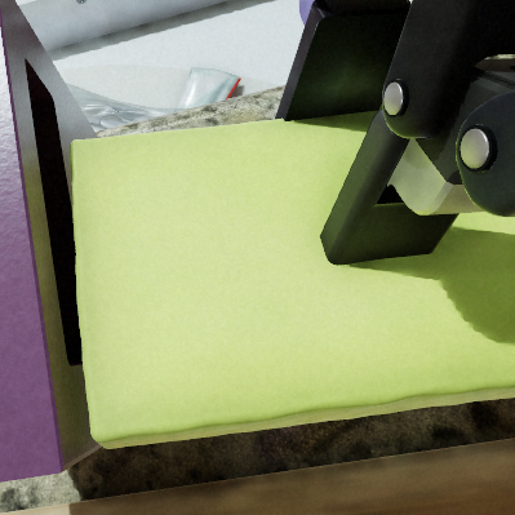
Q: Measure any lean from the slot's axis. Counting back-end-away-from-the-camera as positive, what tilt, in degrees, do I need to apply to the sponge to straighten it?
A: -8.5 degrees
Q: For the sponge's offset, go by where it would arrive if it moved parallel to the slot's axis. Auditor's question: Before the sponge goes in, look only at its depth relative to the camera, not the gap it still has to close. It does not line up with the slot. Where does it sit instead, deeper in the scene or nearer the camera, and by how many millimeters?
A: Nearer the camera, 9.9 mm
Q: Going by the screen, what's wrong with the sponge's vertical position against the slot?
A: It's low
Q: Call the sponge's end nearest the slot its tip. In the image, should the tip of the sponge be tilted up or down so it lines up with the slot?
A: down
